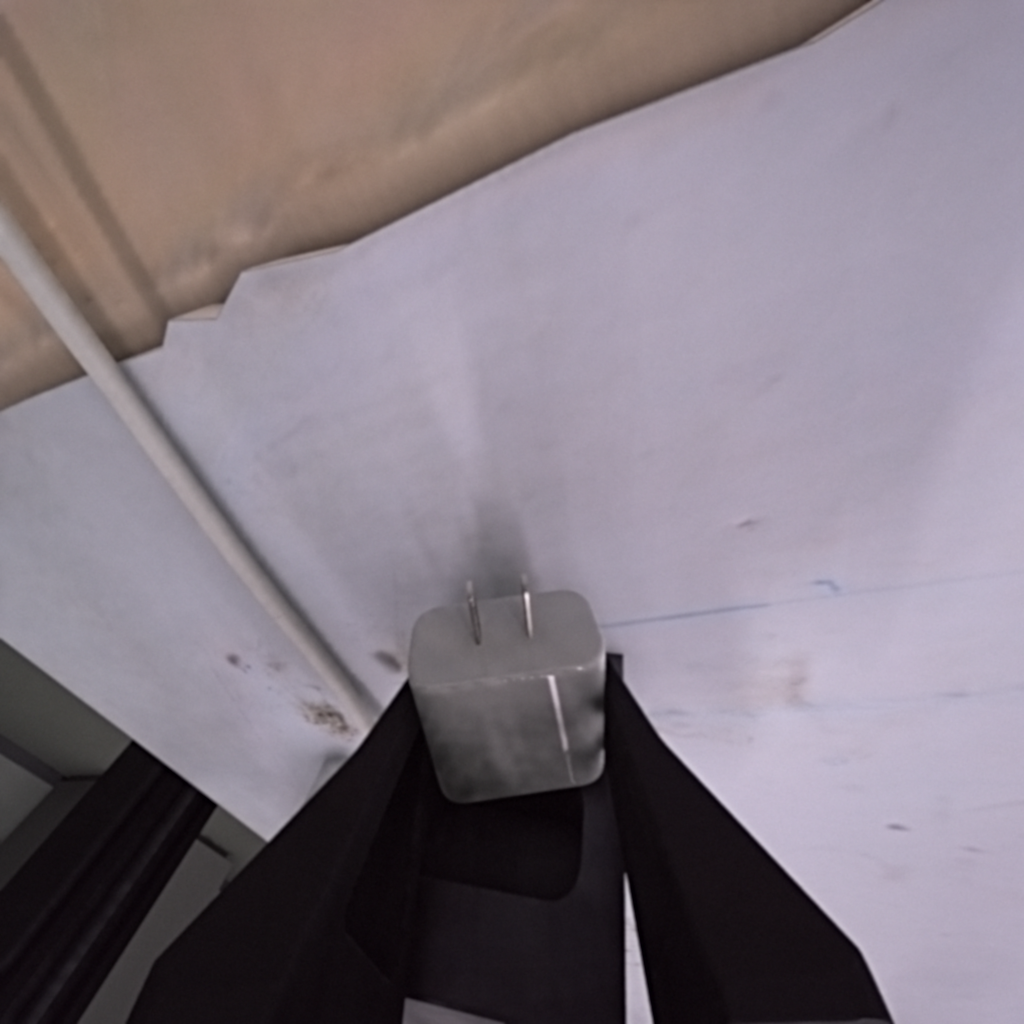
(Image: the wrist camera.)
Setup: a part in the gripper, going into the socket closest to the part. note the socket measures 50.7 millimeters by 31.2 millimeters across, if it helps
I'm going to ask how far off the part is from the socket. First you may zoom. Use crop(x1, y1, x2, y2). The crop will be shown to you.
crop(200, 444, 780, 1024)
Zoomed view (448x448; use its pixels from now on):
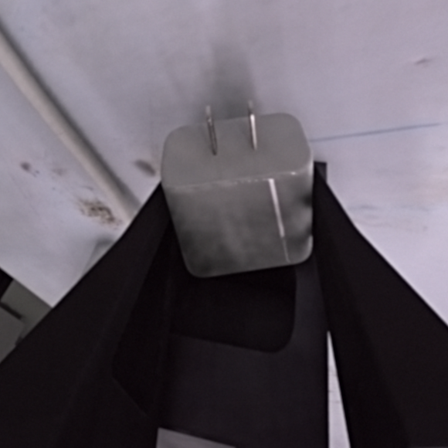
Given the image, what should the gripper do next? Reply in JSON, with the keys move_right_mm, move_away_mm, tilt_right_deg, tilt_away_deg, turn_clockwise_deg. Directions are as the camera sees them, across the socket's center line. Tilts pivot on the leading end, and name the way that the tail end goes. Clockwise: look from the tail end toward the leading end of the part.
{"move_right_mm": -11.7, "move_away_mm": -14.9, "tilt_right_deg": 0, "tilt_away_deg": -4, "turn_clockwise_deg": 17}
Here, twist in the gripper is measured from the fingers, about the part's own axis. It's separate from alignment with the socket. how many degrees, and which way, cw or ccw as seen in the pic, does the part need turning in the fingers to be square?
6.0° cw
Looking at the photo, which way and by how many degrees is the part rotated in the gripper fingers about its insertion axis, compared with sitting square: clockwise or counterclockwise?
counterclockwise, 6.0°
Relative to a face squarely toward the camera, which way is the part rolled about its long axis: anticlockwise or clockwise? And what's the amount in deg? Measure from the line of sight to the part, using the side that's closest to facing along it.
0.8° clockwise
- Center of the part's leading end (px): [247, 237]
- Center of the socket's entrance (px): [223, 289]
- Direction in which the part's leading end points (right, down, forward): [0.09, 0.86, 0.50]
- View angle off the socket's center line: 23.8°
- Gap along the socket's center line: 3 mm
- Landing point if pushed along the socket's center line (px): [247, 241]
